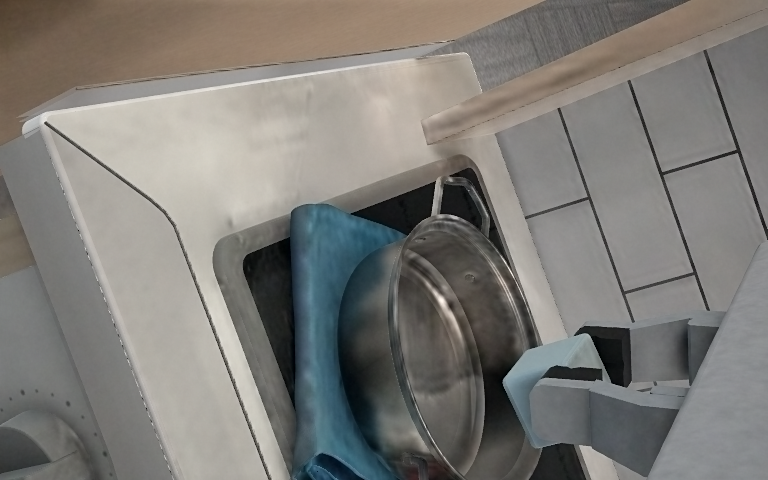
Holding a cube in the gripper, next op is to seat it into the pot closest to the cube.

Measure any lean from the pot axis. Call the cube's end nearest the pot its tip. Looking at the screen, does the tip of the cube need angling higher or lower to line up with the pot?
Higher

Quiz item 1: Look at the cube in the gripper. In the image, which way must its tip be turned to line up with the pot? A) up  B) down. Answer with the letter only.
A

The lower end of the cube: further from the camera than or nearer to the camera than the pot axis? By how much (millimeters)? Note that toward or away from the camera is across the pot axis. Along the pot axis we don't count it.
28.3 mm nearer

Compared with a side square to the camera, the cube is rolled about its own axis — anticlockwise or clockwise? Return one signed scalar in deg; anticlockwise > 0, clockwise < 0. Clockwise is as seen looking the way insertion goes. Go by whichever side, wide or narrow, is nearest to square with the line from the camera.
20

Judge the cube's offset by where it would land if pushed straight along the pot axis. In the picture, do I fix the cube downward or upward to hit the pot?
Fix it upward in the picture.

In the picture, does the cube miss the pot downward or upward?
It misses downward in the picture.
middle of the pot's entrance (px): (477, 351)
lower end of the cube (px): (528, 399)
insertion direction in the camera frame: [-0.80, 0.27, 0.53]
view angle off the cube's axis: 63°
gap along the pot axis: 29.4 mm
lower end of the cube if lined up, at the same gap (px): (551, 333)
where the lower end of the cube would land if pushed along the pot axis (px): (449, 416)
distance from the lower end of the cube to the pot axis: 34.1 mm
